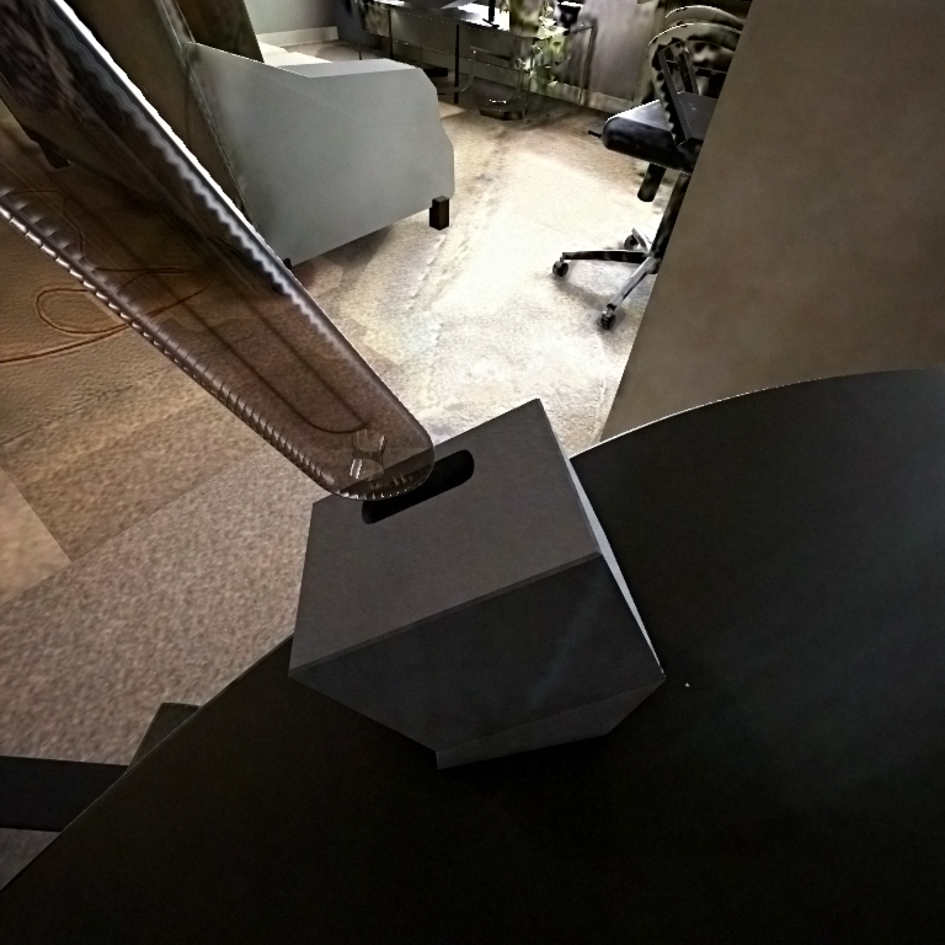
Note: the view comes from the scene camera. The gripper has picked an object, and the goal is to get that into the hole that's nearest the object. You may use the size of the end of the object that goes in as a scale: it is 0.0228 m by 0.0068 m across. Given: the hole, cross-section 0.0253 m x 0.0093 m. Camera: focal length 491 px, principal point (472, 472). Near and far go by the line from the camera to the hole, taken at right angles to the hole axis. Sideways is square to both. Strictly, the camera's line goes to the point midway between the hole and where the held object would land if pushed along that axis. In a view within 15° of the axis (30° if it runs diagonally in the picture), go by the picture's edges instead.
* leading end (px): (400, 485)
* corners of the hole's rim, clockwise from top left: (362, 495), (470, 445), (477, 477), (360, 529)
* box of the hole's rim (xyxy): [360, 445, 477, 529]
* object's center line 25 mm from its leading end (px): (314, 400)
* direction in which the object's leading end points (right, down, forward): [0.42, 0.54, 0.73]
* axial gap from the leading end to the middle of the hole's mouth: 3.1 mm
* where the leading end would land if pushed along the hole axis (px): (408, 495)
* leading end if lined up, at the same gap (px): (407, 477)
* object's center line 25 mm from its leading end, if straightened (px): (315, 390)
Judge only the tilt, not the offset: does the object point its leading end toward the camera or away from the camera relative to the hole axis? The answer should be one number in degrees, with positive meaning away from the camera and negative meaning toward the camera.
5
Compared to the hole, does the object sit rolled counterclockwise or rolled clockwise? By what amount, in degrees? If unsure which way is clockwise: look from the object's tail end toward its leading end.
9° clockwise
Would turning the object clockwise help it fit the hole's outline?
No.
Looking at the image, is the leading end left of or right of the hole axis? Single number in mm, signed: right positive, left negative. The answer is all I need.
-2.2
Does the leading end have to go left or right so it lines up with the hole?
right
